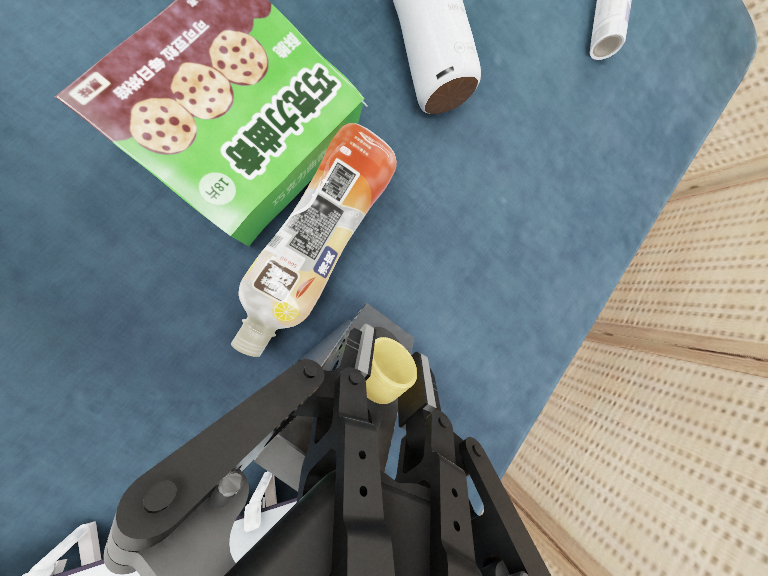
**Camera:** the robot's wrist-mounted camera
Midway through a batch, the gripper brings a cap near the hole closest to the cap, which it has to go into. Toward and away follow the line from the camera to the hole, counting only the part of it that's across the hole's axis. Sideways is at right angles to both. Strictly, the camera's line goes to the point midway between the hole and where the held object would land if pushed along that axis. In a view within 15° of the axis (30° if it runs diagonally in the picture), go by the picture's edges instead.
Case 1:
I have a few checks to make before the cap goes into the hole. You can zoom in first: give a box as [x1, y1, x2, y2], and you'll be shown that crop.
[280, 340, 430, 490]
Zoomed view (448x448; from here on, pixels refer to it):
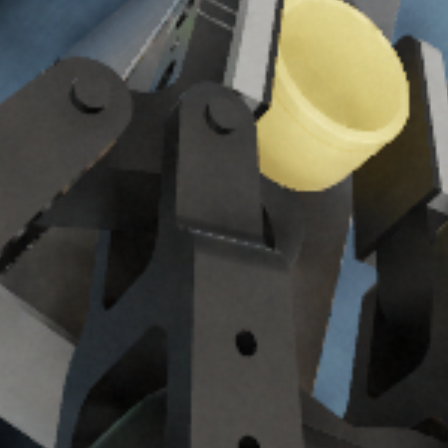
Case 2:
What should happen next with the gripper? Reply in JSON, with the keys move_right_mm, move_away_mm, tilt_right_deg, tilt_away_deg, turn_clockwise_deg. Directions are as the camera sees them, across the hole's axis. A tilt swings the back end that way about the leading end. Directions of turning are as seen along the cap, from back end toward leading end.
{"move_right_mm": 4.7, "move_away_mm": -4.7, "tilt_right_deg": -1, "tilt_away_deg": 3, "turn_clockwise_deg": 0}
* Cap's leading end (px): (286, 115)
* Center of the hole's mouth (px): (237, 201)
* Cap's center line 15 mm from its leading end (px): (330, 73)
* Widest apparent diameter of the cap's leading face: 164 px
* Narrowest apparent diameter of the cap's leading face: 114 px
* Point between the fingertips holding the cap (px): (320, 51)
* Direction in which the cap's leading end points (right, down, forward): [-0.54, 0.69, 0.48]
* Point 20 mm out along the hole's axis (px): (292, 146)
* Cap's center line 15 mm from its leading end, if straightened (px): (330, 69)
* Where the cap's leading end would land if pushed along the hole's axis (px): (235, 169)
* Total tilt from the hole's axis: 3 degrees
